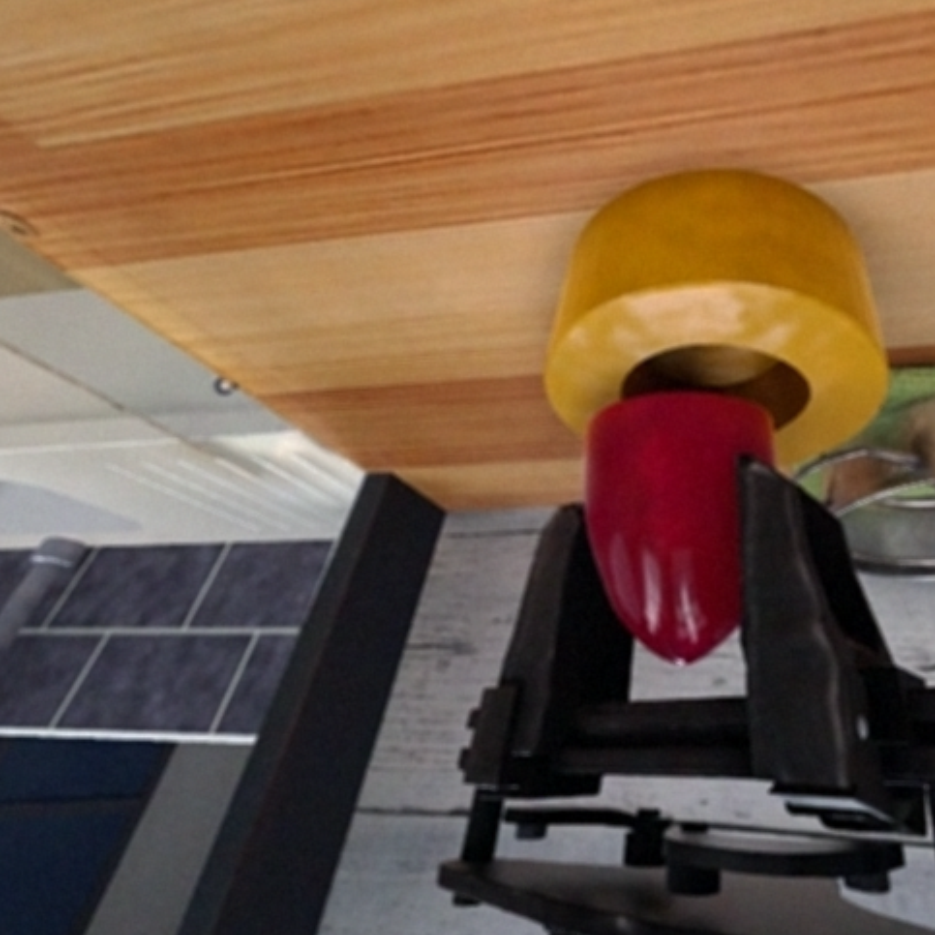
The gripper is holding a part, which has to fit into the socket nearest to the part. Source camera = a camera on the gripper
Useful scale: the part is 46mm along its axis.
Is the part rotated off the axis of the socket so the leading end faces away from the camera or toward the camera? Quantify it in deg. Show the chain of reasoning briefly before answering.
If it were straight, the part would be seen about 61° from end-on
It's seen about 68° from end-on
Its rear end leans 68 - 61 = 7° away from the camera, so its leading end points toward the camera
Answer: 7° toward
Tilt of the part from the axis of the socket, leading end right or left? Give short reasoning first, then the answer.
Leading end at (678, 431)
30 mm back along its center line: (685, 572)
If it were straight, that would be at (672, 568)
The difference has a component of 12.9 px right
At about 5.11 px/mm, that's 12.9 / 5.11 = 2.5 mm
Its rear end leans asin(2.5 / 30) = 5° that way, so its leading end points left
Answer: left
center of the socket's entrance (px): (714, 402)
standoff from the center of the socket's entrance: 6.1 mm
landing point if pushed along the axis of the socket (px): (680, 408)
